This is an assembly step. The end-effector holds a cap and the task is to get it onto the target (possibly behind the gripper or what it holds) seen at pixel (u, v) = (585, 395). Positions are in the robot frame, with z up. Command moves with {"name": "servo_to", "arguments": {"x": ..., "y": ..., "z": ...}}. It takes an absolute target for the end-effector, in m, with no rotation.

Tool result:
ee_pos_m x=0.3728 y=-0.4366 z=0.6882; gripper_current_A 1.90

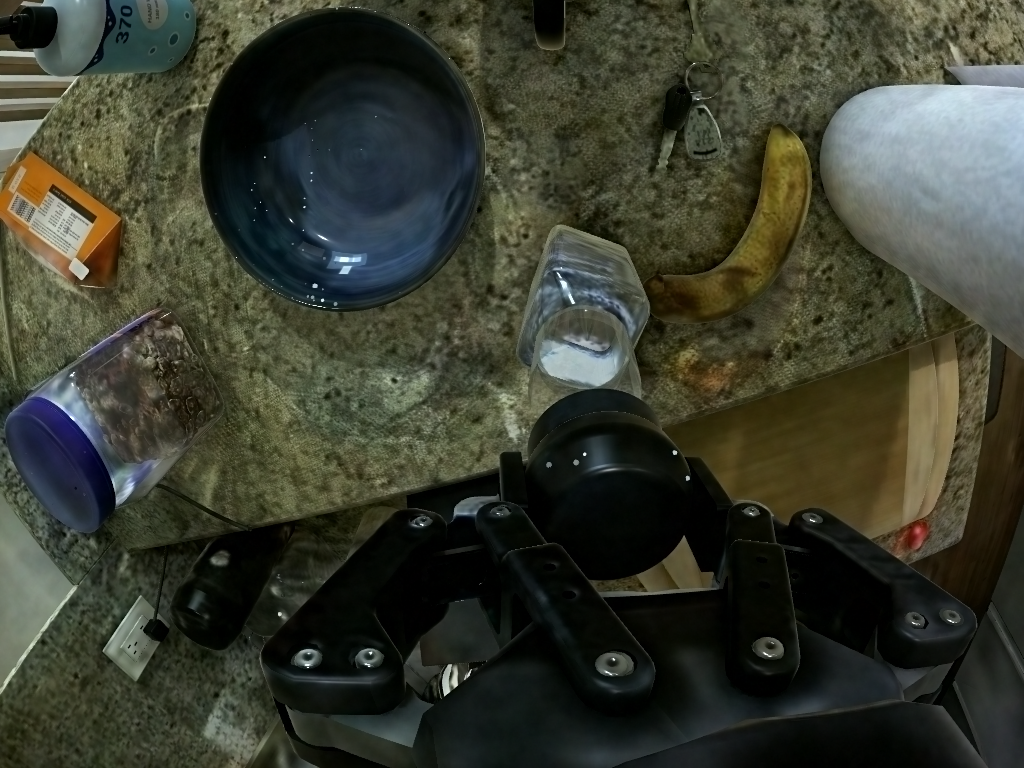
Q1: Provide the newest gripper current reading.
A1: 1.90 A

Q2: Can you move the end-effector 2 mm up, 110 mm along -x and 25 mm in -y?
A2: {"name": "servo_to", "arguments": {"x": 0.2628, "y": -0.4616, "z": 0.6902}}
